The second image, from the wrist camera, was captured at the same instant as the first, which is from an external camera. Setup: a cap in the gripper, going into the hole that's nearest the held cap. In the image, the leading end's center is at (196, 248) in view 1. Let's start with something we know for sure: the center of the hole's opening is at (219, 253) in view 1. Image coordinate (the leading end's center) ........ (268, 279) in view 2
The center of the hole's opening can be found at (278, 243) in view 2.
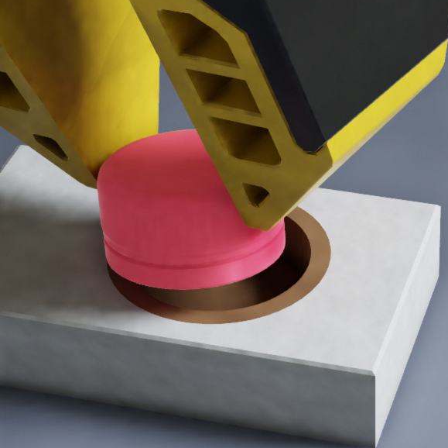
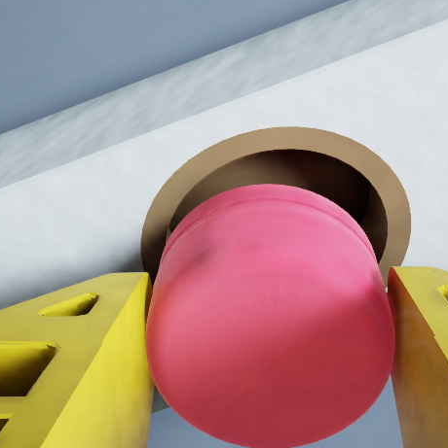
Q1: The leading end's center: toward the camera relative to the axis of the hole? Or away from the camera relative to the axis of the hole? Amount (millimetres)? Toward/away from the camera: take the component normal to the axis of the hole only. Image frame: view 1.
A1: toward, 1.8 mm
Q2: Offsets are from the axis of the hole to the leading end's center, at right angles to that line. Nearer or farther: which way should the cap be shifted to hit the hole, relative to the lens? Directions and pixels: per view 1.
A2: Farther
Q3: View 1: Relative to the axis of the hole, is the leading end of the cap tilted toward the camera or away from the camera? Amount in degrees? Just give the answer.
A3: toward, 10°
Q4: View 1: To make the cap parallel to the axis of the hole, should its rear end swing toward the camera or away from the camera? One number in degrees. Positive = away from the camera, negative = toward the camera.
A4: -10
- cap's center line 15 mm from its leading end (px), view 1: (188, 169)
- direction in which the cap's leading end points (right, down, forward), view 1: [0.03, 0.88, 0.48]
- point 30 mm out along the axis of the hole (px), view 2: (319, 425)
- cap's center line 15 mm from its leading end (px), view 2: (269, 352)
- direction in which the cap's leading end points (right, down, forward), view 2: [0.02, -0.34, 0.94]
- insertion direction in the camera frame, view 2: [-0.10, -0.45, 0.89]
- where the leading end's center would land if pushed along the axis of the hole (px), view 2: (265, 266)
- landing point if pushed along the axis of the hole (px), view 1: (197, 261)
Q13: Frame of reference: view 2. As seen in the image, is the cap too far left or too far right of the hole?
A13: Too far left
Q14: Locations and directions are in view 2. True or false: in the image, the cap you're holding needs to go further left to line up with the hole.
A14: False
